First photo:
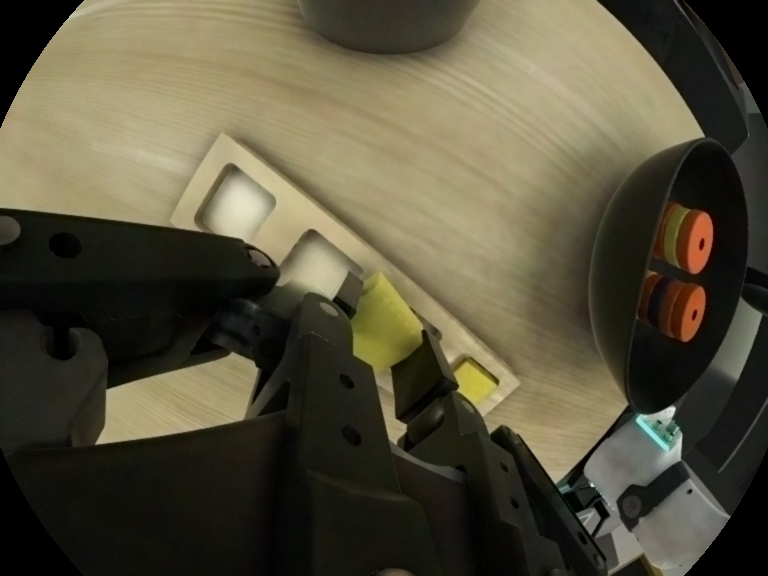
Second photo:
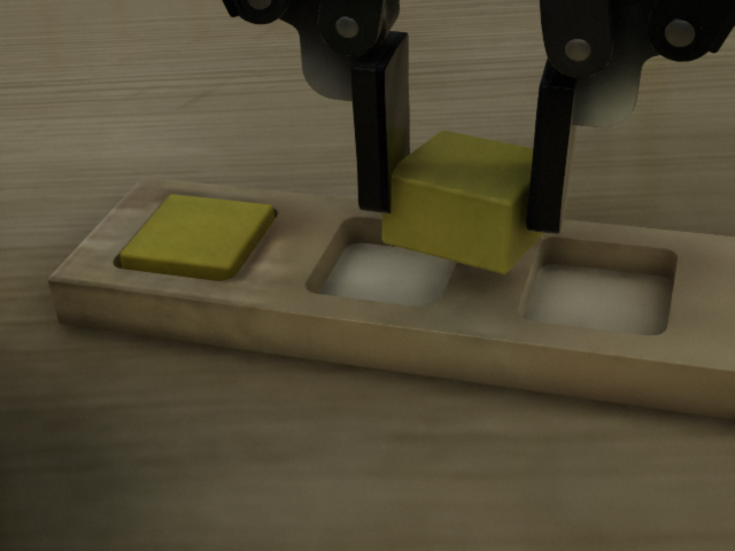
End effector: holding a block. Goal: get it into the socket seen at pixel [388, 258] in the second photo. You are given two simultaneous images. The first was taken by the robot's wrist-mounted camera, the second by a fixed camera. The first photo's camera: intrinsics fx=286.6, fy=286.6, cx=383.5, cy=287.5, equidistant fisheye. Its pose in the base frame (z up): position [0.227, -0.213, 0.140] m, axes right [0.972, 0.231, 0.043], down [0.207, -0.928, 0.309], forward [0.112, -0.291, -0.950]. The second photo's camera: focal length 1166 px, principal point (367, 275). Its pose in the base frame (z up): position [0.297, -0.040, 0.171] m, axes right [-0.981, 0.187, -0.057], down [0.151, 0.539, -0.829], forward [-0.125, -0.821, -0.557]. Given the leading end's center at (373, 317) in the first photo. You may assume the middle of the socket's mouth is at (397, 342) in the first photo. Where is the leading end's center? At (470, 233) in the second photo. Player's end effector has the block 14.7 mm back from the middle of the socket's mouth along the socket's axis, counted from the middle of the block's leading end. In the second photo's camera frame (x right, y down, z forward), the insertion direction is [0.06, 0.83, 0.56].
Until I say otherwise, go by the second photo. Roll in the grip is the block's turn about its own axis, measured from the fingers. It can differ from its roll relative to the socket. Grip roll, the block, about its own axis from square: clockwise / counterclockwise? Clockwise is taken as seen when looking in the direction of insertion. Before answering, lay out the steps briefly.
Across its leading end, its midline runs from (410, 218) to (532, 248)
Square in the fingers, that would run from (405, 224) to (536, 241)
So it's rolled about 14° clockwise
=> clockwise

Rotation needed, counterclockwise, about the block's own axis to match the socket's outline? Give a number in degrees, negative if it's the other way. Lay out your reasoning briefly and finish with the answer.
Across its leading end, its midline runs from (410, 218) to (532, 248)
Matched to the socket, that would run from (405, 224) to (536, 242)
So it's rolled about 12° clockwise
=> +12

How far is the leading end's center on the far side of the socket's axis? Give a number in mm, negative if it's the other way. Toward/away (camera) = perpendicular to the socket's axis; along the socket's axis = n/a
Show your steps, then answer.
The second photo: leading end at (470, 233), socket at (388, 258)
The first photo: leading end at (373, 317), socket at (397, 342)
Let g be the gap along the axis, d the offset away from the second photo's camera, and s the offset to the right in the second photo
s ≈ 19.5 mm
In the second photo it looks 4.7 mm out along the axis: 0.84 g + 0.54 d - 0.02 s = 4.7
In the first photo it looks -8.2 mm across the axis (right is positive): -0.58 d - 0.81 s = -8.2
Solving: g = 14.5 mm, d = -13.1 mm
=> -13.1

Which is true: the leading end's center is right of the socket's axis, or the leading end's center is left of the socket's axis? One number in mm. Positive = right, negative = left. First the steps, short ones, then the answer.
Leading end at (470, 233), socket at (388, 258)
Gap along the axis ≈ 14.7 mm
Pushed straight in, it lands at (470, 285)
Its miss has a component of 80.8 px right
Scale that way ≈ 4.14 px/mm
Offset = 80.8 / 4.14 = 19.5 mm
=> +19.5

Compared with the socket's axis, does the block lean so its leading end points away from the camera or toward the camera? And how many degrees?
toward, 5 degrees

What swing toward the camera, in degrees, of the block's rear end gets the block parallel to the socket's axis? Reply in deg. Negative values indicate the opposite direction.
+5

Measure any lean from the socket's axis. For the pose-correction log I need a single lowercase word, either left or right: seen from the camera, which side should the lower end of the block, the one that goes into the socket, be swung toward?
right

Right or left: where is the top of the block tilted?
right
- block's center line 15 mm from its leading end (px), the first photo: (369, 335)
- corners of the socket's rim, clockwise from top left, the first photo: (396, 295), (445, 335), (398, 381), (348, 347)
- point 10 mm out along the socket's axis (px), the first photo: (399, 352)
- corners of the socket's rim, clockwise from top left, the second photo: (346, 214), (471, 227), (437, 308), (300, 291)
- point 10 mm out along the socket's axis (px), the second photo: (386, 223)
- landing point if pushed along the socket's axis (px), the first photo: (373, 304)
